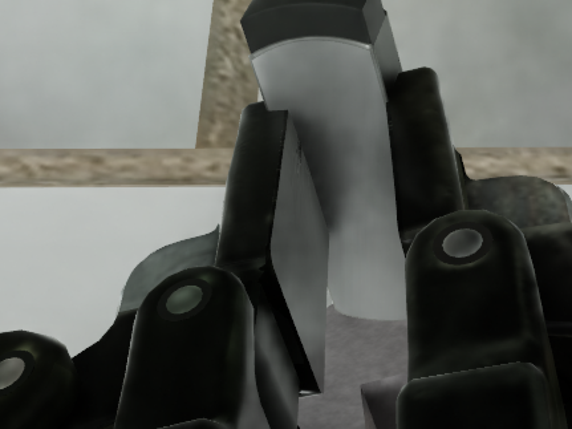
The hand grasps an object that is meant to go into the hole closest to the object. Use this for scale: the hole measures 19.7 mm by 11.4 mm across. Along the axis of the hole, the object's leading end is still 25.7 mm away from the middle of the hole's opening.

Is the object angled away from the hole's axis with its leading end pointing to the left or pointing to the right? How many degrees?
Left, 1 deg
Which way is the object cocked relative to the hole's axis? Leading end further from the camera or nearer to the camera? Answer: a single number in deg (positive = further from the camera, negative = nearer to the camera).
-1
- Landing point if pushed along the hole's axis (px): (435, 412)
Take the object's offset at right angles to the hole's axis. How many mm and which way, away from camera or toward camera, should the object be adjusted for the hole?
4.4 mm away from the camera.
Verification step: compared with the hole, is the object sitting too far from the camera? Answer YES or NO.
NO
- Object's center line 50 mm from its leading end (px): (313, 22)
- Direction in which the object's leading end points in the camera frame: [0.24, 0.84, 0.50]
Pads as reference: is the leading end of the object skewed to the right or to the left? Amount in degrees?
0 deg
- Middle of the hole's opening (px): (419, 395)
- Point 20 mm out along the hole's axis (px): (391, 310)
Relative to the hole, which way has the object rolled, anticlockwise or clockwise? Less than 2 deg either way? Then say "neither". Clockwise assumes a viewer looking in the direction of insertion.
Clockwise
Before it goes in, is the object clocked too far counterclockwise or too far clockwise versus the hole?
clockwise
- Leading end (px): (398, 300)
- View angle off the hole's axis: 42 deg
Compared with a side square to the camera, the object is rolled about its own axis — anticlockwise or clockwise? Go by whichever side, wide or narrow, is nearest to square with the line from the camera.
Clockwise
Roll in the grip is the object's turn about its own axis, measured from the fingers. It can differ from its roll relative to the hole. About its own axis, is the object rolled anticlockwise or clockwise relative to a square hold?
Clockwise
